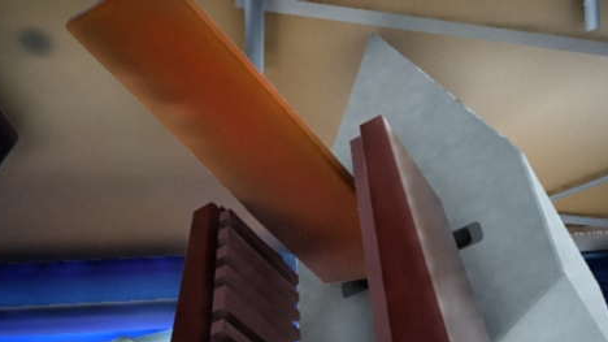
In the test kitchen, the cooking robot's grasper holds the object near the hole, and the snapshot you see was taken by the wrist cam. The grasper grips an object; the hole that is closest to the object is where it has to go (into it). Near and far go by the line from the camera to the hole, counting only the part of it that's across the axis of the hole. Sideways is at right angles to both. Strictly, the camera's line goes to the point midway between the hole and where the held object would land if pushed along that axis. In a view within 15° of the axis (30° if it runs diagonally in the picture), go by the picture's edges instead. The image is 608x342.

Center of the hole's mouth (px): x=408, y=260
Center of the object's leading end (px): x=377, y=273
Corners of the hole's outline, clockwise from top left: x=350, y=277, x=468, y=226, x=472, y=243, x=352, y=294
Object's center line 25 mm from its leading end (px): x=298, y=191
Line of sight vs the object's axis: 46 degrees
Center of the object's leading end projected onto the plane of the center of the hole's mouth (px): x=380, y=276
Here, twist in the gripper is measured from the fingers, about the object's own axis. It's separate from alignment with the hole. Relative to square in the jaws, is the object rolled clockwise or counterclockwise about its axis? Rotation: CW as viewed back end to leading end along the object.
Clockwise
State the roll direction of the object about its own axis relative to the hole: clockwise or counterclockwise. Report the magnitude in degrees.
17 degrees clockwise
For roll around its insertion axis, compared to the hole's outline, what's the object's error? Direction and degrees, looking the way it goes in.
Clockwise 17°
